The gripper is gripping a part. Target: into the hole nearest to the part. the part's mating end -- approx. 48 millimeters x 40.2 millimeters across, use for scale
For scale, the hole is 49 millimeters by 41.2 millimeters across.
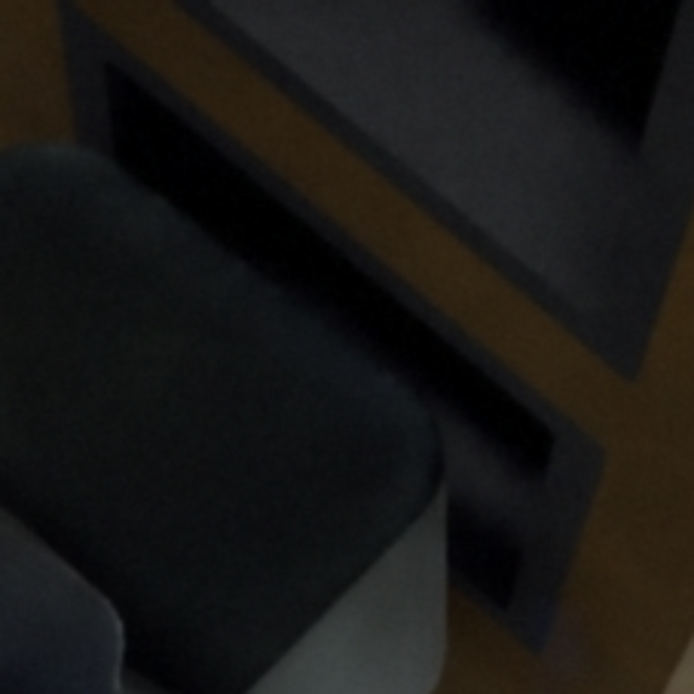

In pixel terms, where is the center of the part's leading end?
(282, 392)
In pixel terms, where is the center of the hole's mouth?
(322, 358)
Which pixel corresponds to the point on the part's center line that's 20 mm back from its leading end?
(122, 544)
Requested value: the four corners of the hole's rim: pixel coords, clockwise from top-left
(103, 54), (558, 434), (506, 613), (128, 295)
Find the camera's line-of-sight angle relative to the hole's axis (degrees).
69 deg
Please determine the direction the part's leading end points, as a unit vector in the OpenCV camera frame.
[0.62, -0.70, 0.36]
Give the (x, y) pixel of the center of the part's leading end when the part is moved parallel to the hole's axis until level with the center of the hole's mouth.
(321, 355)
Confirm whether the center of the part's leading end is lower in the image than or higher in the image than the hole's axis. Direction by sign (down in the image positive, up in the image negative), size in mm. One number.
0
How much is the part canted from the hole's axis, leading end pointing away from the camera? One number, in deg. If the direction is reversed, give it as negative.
0
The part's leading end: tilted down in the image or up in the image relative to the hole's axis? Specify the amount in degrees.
0 deg
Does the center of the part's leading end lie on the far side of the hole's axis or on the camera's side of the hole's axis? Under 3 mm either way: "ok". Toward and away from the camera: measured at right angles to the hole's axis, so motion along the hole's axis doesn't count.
ok
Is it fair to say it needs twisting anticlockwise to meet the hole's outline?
No
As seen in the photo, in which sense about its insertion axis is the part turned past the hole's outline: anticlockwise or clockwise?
anticlockwise
